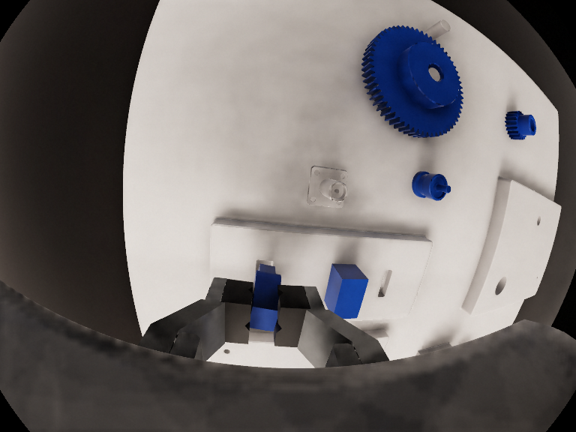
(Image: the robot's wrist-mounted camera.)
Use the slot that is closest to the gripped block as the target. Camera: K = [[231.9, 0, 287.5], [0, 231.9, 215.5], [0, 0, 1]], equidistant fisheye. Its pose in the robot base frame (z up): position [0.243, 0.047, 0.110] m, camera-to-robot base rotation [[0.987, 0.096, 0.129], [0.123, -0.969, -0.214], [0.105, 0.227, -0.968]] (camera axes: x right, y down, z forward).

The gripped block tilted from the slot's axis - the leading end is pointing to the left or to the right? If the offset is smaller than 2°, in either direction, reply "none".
none
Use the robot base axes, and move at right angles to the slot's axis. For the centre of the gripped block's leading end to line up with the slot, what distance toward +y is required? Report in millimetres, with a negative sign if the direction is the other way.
-2
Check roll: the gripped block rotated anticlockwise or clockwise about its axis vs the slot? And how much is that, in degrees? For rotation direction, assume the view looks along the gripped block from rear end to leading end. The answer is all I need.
Clockwise, 7.3°
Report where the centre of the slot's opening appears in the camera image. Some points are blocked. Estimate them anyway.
[263, 279]
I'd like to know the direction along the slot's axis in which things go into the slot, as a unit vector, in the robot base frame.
[0.00, 0.00, -1.00]
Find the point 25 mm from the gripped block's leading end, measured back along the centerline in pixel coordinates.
[263, 318]
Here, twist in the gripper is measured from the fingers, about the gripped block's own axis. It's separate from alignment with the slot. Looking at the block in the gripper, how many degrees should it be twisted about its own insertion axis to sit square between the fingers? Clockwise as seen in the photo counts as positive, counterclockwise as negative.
-6.3°
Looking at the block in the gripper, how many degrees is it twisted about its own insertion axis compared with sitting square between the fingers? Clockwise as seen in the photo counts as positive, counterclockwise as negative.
6.3°
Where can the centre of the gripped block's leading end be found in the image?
[263, 283]
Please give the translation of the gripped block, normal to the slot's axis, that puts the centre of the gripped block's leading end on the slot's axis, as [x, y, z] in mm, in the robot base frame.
[0.2, -1.6, 0.0]
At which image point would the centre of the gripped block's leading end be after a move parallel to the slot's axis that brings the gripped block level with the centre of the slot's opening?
[263, 276]
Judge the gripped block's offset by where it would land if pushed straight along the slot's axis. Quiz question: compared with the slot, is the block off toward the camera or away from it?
Toward it
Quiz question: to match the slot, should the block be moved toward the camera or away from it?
Away from it
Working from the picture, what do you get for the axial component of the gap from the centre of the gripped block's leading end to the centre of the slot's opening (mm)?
6 mm
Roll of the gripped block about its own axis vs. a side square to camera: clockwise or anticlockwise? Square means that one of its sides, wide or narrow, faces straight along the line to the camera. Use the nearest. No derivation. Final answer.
Clockwise
